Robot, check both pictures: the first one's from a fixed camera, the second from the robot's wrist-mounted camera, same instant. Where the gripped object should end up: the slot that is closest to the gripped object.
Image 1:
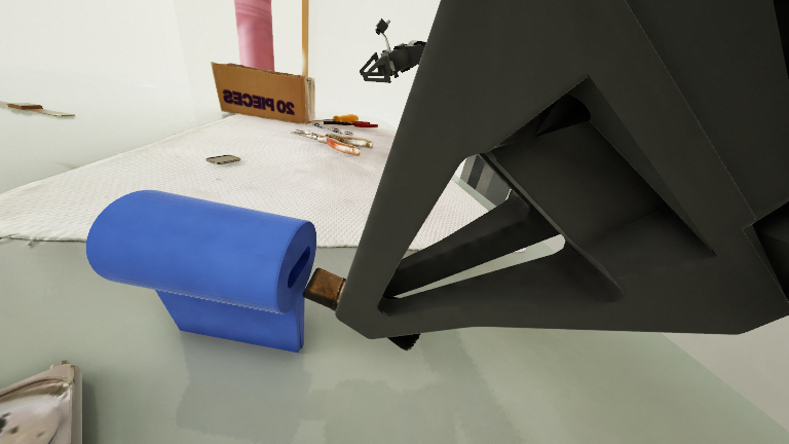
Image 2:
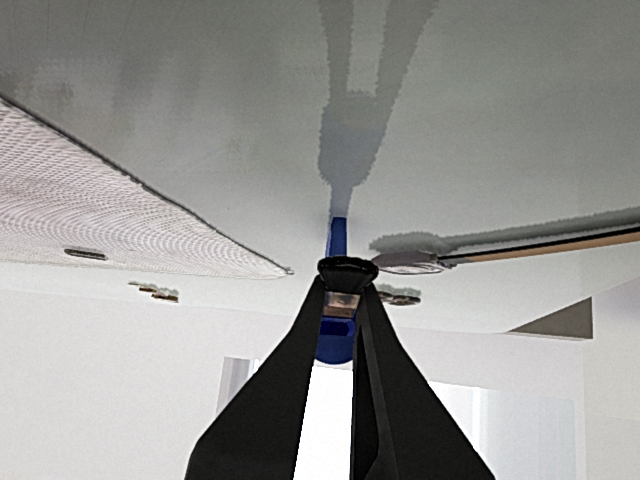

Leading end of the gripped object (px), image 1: [309, 280]
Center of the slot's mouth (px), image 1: [300, 265]
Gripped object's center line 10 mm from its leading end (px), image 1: [338, 293]
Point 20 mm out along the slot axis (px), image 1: [363, 278]
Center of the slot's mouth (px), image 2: [334, 326]
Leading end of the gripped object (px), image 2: [337, 313]
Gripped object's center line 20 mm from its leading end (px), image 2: [343, 290]
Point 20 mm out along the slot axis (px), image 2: [339, 324]
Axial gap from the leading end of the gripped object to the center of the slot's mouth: 3 mm
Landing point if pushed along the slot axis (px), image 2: [337, 314]
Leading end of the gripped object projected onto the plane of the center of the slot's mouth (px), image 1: [299, 278]
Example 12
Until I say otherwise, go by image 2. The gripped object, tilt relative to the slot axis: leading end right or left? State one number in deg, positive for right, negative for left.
-0.8
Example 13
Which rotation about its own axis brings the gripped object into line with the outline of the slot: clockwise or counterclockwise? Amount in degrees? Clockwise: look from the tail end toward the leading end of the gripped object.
3.4° counterclockwise
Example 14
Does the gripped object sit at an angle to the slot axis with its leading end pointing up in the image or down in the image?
Down
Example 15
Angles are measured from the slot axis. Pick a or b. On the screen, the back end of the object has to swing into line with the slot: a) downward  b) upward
a
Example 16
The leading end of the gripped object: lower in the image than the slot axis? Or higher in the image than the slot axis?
Higher
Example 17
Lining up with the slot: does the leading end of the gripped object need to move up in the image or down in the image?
Down
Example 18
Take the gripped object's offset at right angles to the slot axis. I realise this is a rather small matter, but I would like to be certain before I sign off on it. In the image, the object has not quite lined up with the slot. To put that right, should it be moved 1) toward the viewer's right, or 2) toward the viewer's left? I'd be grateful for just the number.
2
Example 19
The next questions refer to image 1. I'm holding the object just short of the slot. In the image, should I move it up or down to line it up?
up
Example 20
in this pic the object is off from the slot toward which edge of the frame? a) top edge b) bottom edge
b
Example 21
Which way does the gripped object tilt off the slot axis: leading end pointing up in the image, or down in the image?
Up
